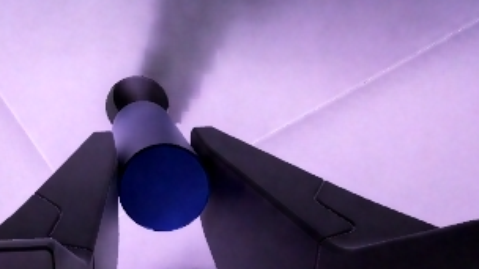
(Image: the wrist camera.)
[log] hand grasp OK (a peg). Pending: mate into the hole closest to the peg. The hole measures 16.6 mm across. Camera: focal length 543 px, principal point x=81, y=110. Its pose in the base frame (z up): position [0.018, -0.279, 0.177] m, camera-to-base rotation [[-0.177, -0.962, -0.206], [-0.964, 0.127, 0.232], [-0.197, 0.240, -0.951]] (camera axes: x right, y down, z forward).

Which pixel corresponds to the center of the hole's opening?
x=136, y=107
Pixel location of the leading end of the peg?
x=142, y=130
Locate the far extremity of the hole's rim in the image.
x=126, y=135
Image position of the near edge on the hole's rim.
x=147, y=77
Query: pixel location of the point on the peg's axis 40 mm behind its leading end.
x=158, y=173
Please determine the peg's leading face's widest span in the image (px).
61 px
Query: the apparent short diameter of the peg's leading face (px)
59 px
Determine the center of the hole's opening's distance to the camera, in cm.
14.5 cm
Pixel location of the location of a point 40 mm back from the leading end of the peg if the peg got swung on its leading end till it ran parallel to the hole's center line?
x=123, y=188
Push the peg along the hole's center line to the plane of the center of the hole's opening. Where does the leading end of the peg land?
x=143, y=126
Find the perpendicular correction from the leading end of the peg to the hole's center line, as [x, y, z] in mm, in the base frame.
[5.7, 0.9, 0.0]
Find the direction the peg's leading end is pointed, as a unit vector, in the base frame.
[-0.05, 0.18, -0.98]
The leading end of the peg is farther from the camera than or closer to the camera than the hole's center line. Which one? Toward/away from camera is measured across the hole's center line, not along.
Farther
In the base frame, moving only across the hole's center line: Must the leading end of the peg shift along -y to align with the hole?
No
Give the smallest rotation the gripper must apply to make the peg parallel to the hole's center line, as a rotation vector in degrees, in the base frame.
[-10, -3, 0]
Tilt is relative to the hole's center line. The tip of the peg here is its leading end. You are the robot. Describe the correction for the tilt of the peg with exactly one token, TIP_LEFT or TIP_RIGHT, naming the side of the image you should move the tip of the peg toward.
TIP_RIGHT
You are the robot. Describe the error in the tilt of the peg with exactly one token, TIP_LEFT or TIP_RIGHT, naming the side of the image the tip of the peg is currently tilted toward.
TIP_LEFT
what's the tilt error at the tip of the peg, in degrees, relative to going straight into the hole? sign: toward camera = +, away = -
-8°
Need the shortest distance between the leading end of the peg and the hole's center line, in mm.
5.7 mm
